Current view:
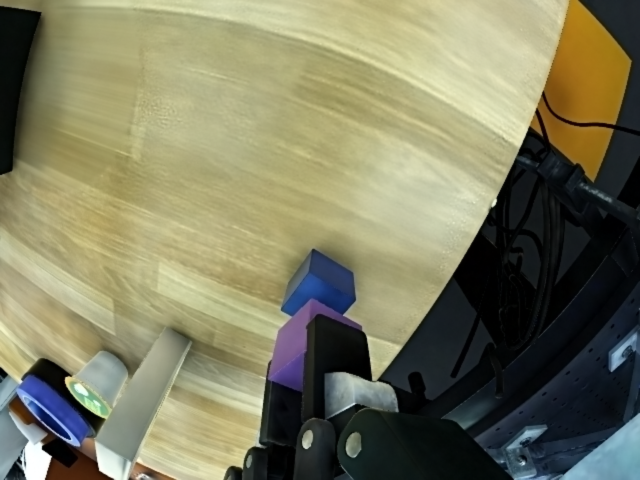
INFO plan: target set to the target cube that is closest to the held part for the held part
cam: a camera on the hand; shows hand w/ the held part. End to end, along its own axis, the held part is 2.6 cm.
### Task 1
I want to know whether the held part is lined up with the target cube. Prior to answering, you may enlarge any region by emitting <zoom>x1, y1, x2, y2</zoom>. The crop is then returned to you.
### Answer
<zoom>270, 240, 410, 380</zoom>
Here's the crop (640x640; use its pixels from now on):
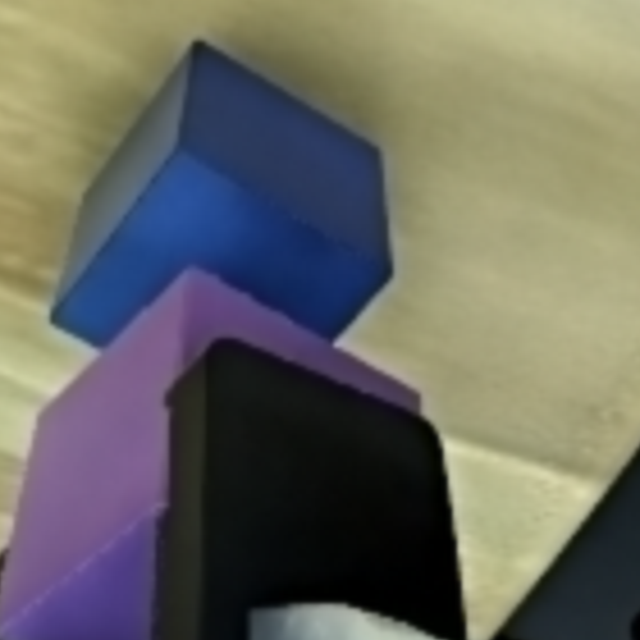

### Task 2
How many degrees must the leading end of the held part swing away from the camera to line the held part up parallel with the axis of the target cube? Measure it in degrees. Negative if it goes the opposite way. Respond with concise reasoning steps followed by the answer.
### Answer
If it were straight, the held part would be seen about 40° from end-on
It's seen about 49° from end-on
Its back end leans 49 - 40 = 9° away from the camera, so its leading end points toward the camera
Final answer: 9

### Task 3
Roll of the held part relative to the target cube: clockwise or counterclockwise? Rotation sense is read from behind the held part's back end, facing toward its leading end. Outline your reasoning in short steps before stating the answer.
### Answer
Across its leading end, its midline runs from (108,341) to (334,460)
Matched to the target cube, that would run from (104,346) to (339,456)
So it's rolled about 3° clockwise
Final answer: Clockwise

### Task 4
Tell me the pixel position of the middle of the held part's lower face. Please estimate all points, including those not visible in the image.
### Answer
(225,404)

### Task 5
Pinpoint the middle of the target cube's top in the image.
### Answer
(217,302)

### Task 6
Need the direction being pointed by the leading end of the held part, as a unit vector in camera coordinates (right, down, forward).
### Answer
[0.06, -0.52, 0.85]

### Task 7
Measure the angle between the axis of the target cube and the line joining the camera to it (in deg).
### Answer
36

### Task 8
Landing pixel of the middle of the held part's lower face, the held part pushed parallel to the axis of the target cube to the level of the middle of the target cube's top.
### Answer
(233,308)
